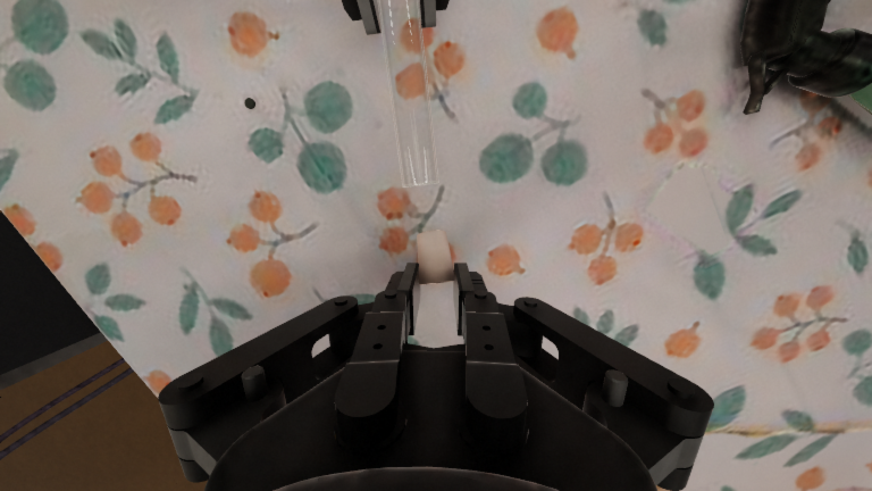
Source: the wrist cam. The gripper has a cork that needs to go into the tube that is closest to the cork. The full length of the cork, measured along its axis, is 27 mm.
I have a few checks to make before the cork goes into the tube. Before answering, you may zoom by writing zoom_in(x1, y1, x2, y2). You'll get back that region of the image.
zoom_in(370, 150, 520, 300)
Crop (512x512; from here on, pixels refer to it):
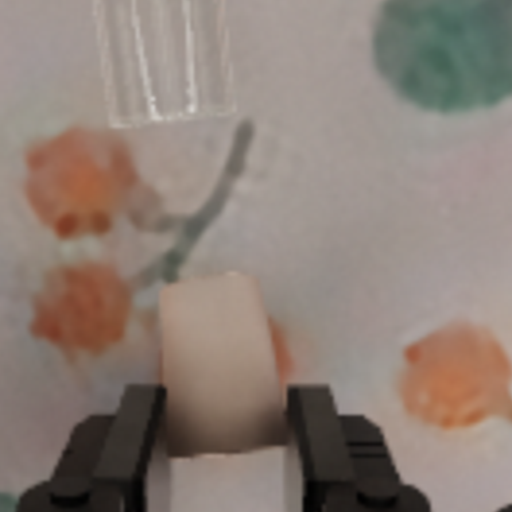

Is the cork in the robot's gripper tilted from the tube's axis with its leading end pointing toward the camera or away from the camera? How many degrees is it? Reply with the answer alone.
18.8 degrees away

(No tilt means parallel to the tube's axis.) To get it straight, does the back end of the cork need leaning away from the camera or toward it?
Away from the camera

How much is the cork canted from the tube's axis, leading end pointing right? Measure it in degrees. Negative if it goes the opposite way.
0.2
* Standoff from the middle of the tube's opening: 25.8 mm
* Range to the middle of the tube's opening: 15.6 cm
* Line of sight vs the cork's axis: 79.4 degrees
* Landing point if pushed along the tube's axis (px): (189, 118)
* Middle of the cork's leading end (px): (209, 283)
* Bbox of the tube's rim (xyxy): [118, 113, 228, 127]
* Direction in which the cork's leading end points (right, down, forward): [-0.12, -0.98, 0.14]
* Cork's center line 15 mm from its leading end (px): (220, 377)
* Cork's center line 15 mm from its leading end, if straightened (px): (220, 375)
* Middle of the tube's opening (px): (173, 120)
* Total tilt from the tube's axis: 18.8 degrees
